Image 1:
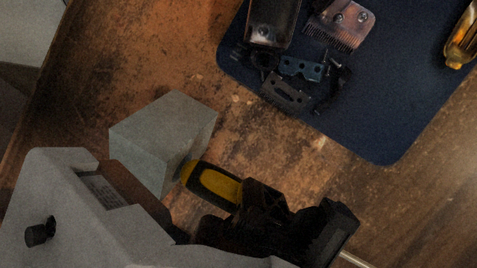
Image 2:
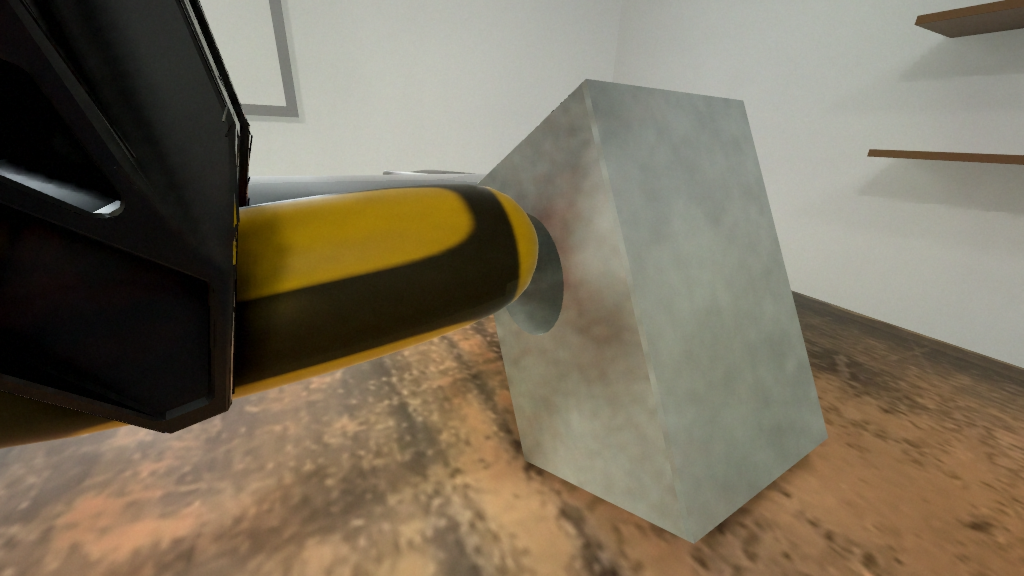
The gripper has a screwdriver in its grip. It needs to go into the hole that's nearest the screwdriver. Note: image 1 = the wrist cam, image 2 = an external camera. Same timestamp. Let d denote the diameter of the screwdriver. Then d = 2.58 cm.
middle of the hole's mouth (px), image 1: (182, 167)
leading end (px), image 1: (182, 167)
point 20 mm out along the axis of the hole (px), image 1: (204, 180)
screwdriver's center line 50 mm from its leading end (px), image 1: (243, 200)
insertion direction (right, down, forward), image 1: [-0.87, -0.48, 0.12]
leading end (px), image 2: (527, 239)
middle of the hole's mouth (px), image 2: (525, 275)
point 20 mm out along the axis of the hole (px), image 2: (436, 290)
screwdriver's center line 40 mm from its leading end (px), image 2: (301, 289)
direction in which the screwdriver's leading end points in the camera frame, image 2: [0.85, -0.24, 0.46]
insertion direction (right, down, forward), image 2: [0.86, -0.16, 0.49]
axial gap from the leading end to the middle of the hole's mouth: 2.3 mm
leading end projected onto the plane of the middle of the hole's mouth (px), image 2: (537, 238)
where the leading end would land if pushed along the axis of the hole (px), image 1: (179, 165)
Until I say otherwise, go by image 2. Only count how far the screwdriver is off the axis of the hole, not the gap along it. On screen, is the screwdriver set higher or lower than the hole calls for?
higher
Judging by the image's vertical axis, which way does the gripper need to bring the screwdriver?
Down
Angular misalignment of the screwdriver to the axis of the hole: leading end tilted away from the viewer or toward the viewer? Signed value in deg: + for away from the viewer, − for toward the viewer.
-1
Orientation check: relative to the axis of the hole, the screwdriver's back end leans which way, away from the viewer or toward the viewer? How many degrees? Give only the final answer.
away, 1°
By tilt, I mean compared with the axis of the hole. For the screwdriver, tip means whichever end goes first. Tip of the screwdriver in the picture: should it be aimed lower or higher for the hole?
lower
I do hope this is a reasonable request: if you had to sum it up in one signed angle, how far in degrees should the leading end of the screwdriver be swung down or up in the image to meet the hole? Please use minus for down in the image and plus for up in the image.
-5°
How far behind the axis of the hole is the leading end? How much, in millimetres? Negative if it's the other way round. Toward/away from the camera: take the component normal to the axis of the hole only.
-6.7
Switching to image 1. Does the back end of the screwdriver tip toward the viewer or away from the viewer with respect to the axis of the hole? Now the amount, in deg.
away, 4°
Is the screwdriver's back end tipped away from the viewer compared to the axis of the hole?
yes
